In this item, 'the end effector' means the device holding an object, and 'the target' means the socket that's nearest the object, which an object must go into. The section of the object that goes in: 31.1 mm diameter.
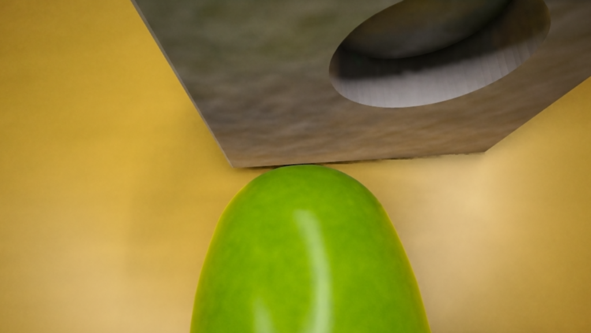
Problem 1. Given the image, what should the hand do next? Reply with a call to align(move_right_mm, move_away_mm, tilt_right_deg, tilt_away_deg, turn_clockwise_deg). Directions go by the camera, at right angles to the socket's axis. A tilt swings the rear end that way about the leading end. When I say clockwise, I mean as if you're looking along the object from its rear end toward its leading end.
align(24.7, -0.6, 1, -5, 0)
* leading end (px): [299, 169]
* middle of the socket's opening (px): [430, 61]
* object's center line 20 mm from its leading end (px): [306, 288]
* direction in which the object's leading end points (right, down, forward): [-0.06, -0.97, 0.21]
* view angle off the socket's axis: 60 degrees
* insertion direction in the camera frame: [-0.06, -0.95, 0.30]
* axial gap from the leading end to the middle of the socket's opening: 16.4 mm
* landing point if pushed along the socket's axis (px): [293, 86]
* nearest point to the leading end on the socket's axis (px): [447, 149]
